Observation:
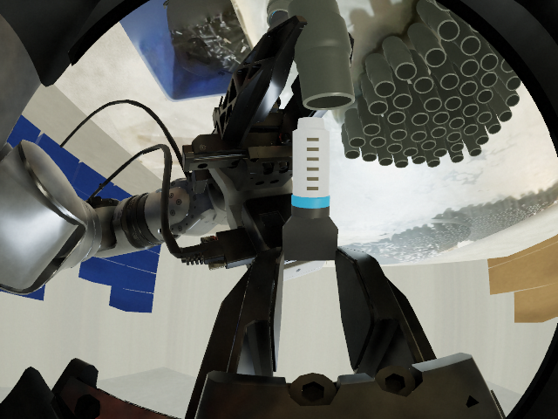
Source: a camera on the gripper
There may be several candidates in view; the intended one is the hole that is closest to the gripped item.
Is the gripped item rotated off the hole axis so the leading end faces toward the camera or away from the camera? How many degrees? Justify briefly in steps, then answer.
If it were straight, the gripped item would be seen about 77° from end-on
It's seen about 81° from end-on
Its rear end leans 81 - 77 = 4° away from the camera, so its leading end points toward the camera
Final answer: 4° toward
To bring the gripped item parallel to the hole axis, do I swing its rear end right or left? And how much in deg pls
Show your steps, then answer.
Leading end at (311, 119)
50 mm back along its center line: (309, 241)
If it were straight, that would be at (322, 244)
The difference has a component of 13.0 px left
At about 2.41 px/mm, that's 13.0 / 2.41 = 5.4 mm
Its rear end leans asin(5.4 / 50) = 6° that way, so its leading end points right
Final answer: 6° right
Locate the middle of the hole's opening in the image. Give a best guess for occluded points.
(329, 103)
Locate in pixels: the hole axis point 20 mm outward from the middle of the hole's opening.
(335, 152)
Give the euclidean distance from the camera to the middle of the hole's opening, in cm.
9.9 cm
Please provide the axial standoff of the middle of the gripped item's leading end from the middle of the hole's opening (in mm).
5.8
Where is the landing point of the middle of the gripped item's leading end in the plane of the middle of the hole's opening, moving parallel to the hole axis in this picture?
(309, 105)
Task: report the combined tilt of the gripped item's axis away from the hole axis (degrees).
7
